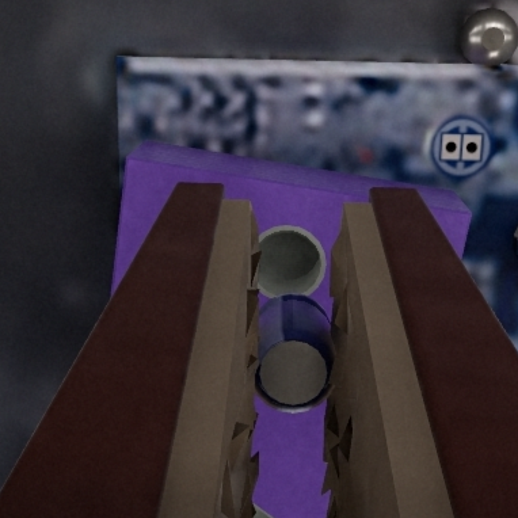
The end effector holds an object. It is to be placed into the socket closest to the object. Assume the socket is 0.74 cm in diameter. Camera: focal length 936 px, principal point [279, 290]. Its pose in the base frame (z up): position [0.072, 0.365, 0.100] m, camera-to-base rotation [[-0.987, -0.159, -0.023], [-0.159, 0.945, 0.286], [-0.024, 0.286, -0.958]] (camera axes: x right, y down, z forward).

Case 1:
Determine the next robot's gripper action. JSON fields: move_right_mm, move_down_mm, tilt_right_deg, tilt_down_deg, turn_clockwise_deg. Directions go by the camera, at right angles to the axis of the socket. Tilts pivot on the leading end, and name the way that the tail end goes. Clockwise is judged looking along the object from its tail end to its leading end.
{"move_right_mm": -0.9, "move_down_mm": 1.7, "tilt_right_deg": -1, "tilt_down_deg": 3, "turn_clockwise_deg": 0}
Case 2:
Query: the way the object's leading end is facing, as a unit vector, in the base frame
[0.01, 0.05, -1.00]
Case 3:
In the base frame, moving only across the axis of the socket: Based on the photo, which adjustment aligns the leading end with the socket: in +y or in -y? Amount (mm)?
1.8 mm +y
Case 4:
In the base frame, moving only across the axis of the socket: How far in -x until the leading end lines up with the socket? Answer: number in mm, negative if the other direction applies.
-0.6
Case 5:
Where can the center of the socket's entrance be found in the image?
[286, 264]
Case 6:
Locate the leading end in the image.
[291, 329]
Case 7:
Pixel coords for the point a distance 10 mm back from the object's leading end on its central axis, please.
[293, 368]
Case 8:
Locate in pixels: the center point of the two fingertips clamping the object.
[292, 334]
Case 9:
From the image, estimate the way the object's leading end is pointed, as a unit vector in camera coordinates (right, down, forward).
[0.00, -0.24, 0.97]
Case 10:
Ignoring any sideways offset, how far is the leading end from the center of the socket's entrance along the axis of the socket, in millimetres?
26.4 mm
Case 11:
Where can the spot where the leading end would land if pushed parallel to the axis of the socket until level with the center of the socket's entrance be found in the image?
[294, 248]
